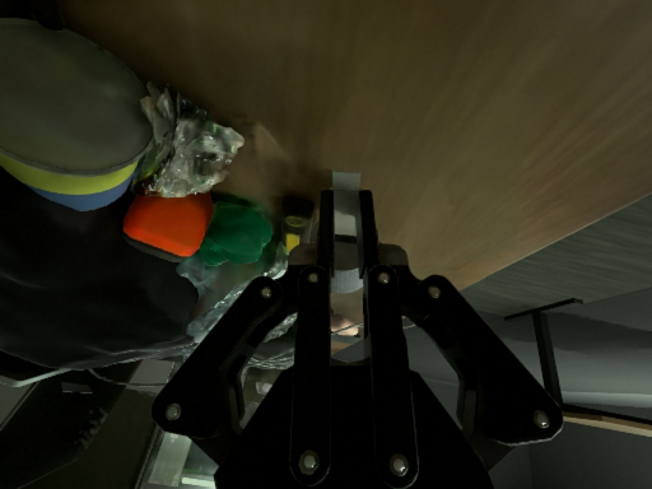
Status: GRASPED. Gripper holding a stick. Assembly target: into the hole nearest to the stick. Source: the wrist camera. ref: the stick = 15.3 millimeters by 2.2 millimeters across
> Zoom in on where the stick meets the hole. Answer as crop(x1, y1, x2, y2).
crop(300, 160, 430, 290)
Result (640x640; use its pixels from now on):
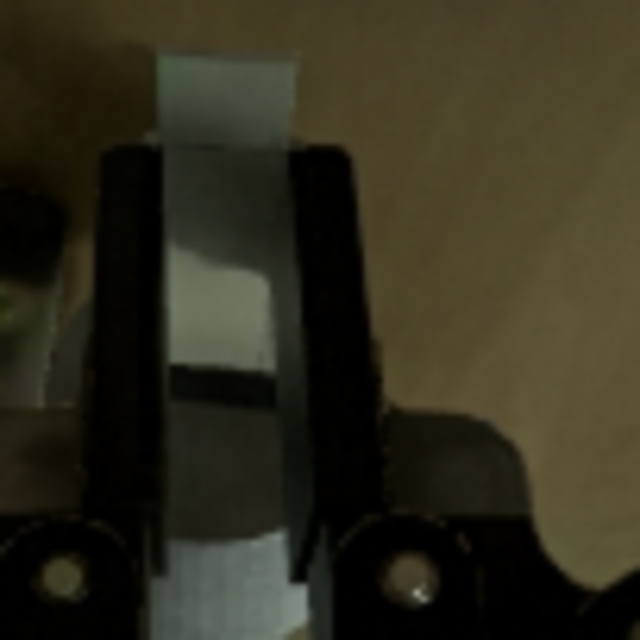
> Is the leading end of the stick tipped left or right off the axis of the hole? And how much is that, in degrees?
1° left
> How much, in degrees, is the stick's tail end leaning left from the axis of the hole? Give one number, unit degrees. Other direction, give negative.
-1
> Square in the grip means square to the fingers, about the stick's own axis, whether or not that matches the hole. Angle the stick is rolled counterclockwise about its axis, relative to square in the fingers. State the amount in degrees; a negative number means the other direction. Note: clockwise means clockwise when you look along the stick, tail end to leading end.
-4
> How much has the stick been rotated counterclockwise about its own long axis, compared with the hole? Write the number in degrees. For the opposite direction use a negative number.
3
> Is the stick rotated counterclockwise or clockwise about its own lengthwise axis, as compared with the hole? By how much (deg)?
3° counterclockwise
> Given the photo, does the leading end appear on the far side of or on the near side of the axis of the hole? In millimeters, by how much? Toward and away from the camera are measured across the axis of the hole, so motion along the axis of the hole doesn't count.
2 mm to the far side
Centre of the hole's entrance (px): [213, 388]
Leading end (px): [211, 360]
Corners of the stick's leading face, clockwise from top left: [149, 348], [275, 356], [274, 372], [148, 364]
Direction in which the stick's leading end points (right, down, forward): [0.03, 0.44, 0.90]
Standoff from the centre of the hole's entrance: 4 mm
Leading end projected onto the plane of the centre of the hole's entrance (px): [211, 375]
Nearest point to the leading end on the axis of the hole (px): [213, 374]
